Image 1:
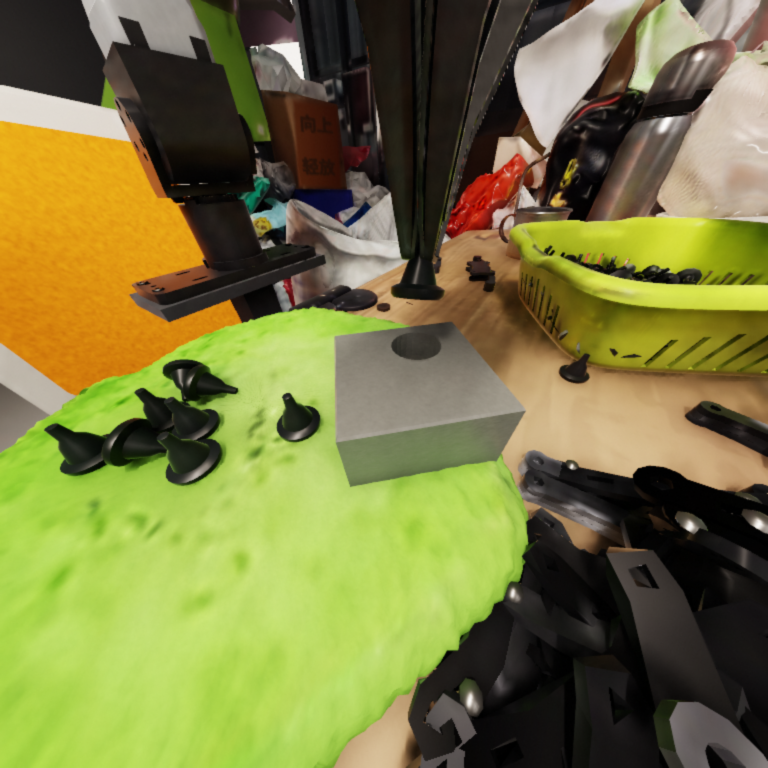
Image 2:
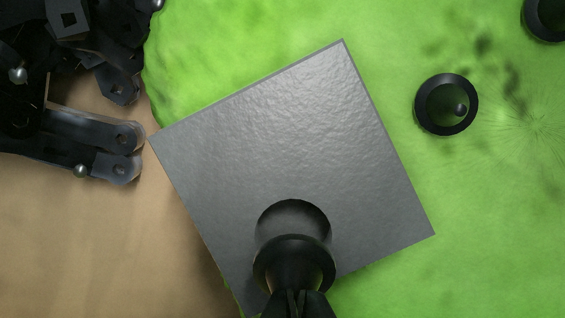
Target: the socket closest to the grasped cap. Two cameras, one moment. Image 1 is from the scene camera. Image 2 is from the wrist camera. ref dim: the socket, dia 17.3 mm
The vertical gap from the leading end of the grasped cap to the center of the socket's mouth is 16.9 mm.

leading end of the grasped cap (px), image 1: (416, 298)
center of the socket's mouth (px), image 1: (416, 345)
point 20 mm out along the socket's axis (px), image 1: (419, 286)
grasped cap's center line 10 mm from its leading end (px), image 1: (420, 260)
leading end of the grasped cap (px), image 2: (294, 262)
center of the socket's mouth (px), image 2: (293, 236)
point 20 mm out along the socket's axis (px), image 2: (290, 272)
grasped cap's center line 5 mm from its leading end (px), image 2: (293, 280)
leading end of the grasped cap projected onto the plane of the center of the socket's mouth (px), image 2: (295, 233)
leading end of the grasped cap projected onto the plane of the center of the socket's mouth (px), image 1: (413, 346)

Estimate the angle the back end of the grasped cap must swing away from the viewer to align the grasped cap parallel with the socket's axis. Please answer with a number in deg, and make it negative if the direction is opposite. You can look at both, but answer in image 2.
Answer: -19

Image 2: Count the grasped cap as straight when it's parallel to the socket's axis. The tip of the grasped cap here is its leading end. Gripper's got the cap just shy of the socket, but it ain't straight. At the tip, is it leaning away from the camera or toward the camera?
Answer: Toward

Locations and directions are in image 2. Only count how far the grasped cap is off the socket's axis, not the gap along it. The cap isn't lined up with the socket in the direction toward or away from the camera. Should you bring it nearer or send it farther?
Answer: Farther

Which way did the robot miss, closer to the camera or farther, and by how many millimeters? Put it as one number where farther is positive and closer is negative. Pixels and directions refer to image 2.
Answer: -1 mm

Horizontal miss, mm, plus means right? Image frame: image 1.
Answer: -1 mm

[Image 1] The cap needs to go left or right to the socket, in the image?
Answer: Right
